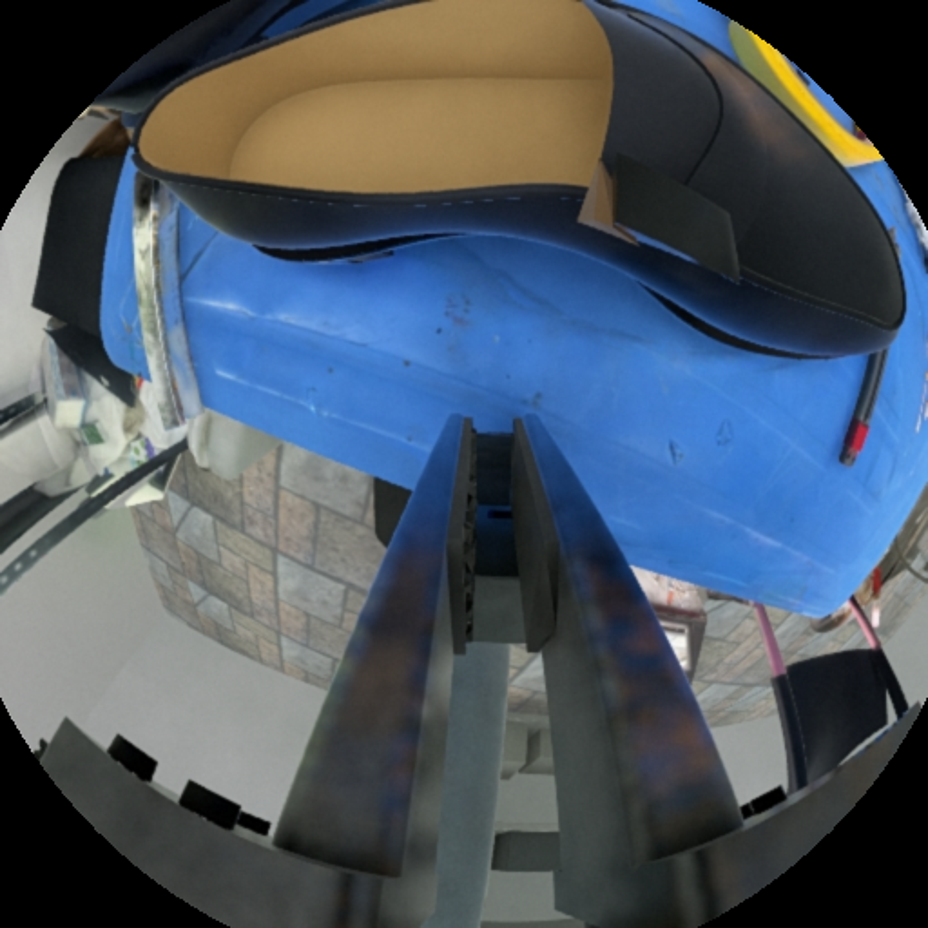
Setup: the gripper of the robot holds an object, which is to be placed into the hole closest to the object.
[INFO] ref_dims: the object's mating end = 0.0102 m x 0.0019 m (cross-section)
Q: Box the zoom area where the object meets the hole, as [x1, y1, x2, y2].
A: [370, 390, 560, 580]
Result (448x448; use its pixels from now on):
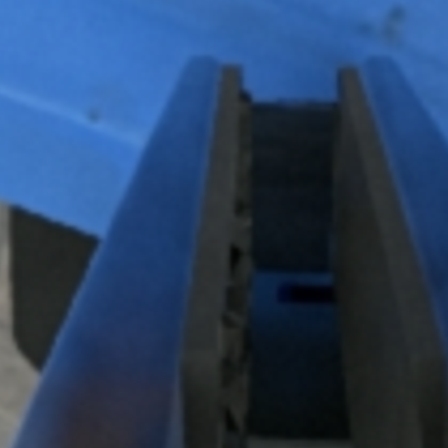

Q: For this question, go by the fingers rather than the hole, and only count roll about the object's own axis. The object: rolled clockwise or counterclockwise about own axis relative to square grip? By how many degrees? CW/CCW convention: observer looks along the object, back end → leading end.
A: 4 degrees clockwise
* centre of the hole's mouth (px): (339, 294)
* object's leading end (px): (289, 272)
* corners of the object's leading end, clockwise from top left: (244, 268), (335, 273), (335, 276), (243, 272)
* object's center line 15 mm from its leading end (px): (293, 149)
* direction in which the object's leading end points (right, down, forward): [0.01, 0.90, 0.44]
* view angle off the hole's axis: 56 degrees
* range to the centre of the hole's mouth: 9.6 cm
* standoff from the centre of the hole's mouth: 0.0029 m
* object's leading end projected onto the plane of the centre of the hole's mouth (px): (289, 294)
